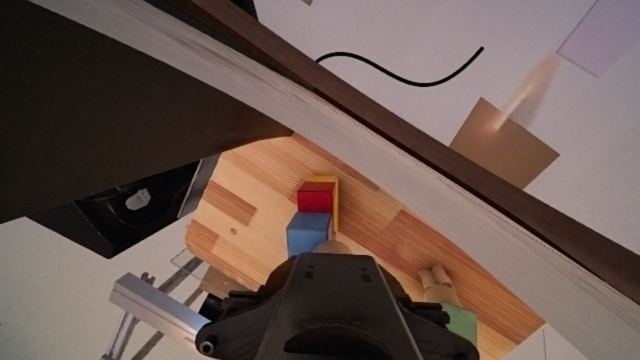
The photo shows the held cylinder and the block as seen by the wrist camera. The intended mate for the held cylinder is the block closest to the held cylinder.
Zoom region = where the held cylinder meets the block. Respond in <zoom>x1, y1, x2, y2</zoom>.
<zoom>270, 170, 430, 330</zoom>
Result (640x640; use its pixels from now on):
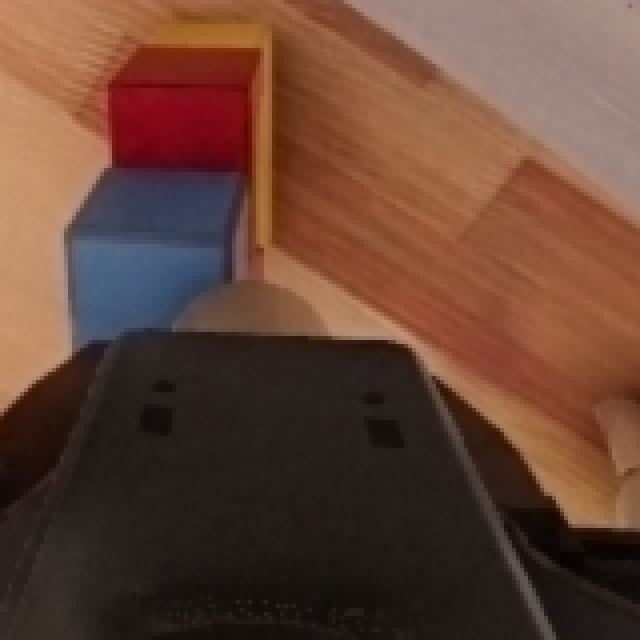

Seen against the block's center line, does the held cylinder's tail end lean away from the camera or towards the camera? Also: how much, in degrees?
13° towards

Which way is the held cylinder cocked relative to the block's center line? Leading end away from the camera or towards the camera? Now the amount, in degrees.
13° away

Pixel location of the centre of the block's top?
(148, 309)

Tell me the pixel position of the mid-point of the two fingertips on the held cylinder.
(250, 408)

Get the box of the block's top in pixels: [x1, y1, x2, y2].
[61, 230, 233, 387]

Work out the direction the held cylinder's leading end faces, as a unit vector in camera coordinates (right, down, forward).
[0.05, -0.07, 1.00]

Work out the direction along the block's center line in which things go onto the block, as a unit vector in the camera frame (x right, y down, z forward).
[0.16, -0.27, 0.95]

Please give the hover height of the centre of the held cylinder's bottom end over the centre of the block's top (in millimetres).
4

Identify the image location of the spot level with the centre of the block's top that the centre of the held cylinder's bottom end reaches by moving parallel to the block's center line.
(252, 348)
